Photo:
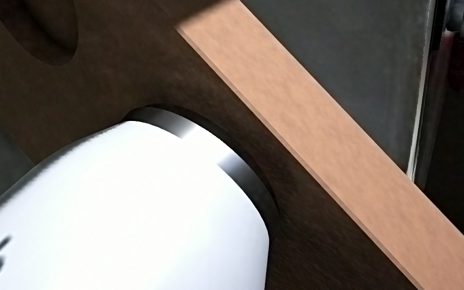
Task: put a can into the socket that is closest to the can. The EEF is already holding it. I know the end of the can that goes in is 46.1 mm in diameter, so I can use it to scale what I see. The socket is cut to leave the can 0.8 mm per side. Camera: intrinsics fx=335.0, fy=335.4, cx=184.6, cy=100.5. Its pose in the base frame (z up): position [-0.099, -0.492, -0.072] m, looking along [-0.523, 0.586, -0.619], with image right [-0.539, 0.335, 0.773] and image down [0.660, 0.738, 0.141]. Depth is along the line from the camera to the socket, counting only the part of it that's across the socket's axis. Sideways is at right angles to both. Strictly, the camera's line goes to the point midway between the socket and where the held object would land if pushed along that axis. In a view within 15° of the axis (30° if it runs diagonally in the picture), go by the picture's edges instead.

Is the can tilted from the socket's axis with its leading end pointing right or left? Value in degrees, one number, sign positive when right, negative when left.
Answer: -4
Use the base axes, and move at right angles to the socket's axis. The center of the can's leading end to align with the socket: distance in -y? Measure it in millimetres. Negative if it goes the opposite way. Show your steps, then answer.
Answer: Move right ≈ 0.5 mm, along [0.13, 0.63, 0.77]
Move away from the camera ≈ 11.1 mm, along [0.15, 0.75, -0.64]
y: 0.5 × 0.63 + 11.1 × 0.75 = 8.6 mm
Answer: -8.6
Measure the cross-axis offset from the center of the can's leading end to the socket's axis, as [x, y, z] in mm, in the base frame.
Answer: [1.8, 8.7, -6.7]
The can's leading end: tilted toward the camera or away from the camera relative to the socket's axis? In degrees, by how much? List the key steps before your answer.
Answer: Leading end at [192, 179]
20 mm back along its center line: [134, 255]
If it were straight, that would be at [131, 248]
The difference has a component of 4.0 px away from the camera
At about 1.59 px/mm, that's 4.0 / 1.59 = 2.5 mm
Its back end leans asin(2.5 / 20) = 7° that way, so its leading end points toward the camera
Answer: 7 deg toward
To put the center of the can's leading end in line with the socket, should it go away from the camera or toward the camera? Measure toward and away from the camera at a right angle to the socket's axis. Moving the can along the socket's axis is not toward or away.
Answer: Away
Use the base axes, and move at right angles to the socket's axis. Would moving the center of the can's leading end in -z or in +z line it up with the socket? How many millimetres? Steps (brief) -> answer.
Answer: Move right ≈ 0.5 mm, along [0.13, 0.63, 0.77]
Move away from the camera ≈ 11.1 mm, along [0.15, 0.75, -0.64]
z: 0.5 × 0.77 + 11.1 × -0.64 = -6.7 mm
Answer: 6.7 mm -z
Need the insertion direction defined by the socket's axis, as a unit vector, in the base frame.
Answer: [-0.98, 0.20, 0.00]
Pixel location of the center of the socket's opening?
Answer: [194, 181]
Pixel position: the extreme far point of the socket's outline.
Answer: [168, 209]
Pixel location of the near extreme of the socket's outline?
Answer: [233, 137]
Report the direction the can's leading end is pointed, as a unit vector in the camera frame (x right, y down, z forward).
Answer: [0.58, -0.61, 0.54]
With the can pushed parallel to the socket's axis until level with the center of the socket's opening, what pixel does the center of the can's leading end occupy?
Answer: [208, 161]
